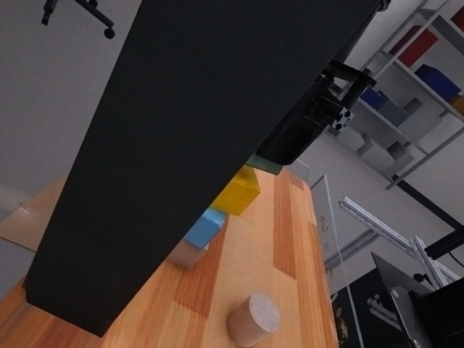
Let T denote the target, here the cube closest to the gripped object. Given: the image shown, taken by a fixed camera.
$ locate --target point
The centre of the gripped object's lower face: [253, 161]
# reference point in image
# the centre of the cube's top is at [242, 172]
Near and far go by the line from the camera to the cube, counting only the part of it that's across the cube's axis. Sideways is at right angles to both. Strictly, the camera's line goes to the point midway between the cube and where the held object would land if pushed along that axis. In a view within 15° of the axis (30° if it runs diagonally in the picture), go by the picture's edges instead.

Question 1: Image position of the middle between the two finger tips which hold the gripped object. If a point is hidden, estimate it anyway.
[259, 149]

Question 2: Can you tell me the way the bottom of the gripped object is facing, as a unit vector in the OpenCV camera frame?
[-0.42, 0.84, 0.34]

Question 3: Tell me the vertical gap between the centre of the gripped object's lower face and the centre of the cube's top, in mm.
11.1 mm

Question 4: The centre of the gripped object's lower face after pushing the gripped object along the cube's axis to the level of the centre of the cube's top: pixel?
[243, 171]

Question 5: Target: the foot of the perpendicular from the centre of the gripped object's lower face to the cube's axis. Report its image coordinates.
[251, 161]

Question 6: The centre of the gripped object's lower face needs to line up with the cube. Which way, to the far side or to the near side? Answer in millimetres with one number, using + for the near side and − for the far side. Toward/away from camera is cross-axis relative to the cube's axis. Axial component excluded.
1.8

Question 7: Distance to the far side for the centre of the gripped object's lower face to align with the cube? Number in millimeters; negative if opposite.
-1.8

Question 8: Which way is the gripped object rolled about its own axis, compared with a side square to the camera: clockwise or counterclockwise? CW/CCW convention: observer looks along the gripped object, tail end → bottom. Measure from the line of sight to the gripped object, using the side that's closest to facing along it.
Counterclockwise

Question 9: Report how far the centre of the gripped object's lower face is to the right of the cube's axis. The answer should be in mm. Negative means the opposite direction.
0.6

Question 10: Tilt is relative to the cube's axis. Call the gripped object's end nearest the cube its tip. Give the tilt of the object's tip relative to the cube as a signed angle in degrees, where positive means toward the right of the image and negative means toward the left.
+13°

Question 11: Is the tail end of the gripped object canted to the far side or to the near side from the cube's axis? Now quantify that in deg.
Far side, 9°

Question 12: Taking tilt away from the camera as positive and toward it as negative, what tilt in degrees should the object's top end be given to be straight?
-9°
